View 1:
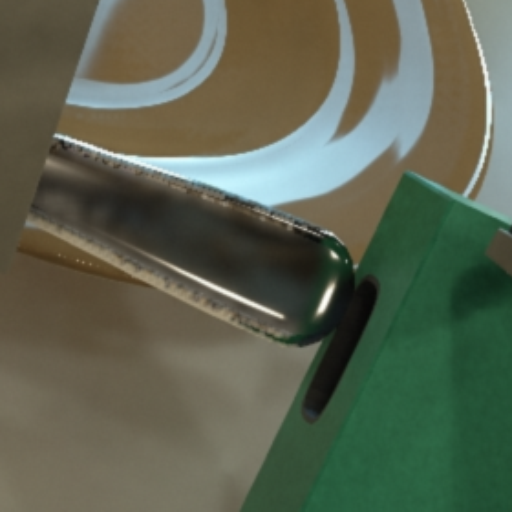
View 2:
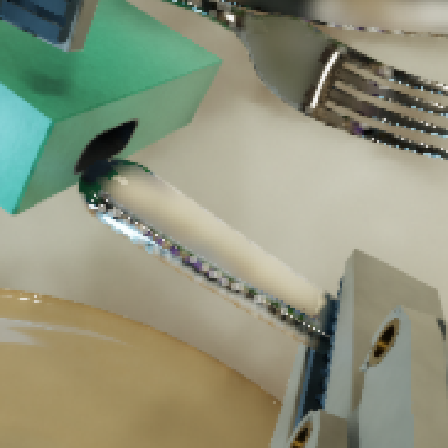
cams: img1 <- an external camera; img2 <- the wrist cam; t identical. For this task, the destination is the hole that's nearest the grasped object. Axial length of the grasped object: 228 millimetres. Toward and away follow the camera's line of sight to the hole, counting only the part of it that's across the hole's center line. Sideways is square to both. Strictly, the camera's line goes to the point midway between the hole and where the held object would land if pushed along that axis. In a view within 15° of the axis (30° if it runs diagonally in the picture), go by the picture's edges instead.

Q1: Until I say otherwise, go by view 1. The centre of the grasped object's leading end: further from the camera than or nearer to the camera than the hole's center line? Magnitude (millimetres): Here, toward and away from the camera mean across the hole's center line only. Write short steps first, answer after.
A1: View 1: leading end at (344, 304), hole at (340, 349)
View 2: leading end at (90, 169), hole at (108, 144)
Let g be the gap along the axis, d the offset away from view 1's camera, and s the offset downward in view 1
s ≈ -6.6 mm
In view 1 it looks 2.1 mm out along the axis: 0.92 g + 0.4 d = 2.1
In view 2 it looks 6.3 mm across the axis (down is positive): 0.81 d - 0.58 s = 6.3
Solving: g = 1.0 mm, d = 3.1 mm
Answer: further, 3.1 mm

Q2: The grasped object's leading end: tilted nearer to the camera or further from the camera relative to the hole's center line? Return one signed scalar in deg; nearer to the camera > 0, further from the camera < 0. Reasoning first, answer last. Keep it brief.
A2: If it were straight, the grasped object would be seen about 67° from end-on
It's seen about 67° from end-on
Its tail end leans 67 - 67 = 0°
Answer: 0
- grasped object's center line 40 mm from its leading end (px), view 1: (115, 208)
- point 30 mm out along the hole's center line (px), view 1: (169, 277)
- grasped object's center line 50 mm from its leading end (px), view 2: (299, 308)
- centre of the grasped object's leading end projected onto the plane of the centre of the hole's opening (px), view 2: (86, 166)
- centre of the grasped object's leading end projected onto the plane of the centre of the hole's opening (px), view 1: (349, 307)
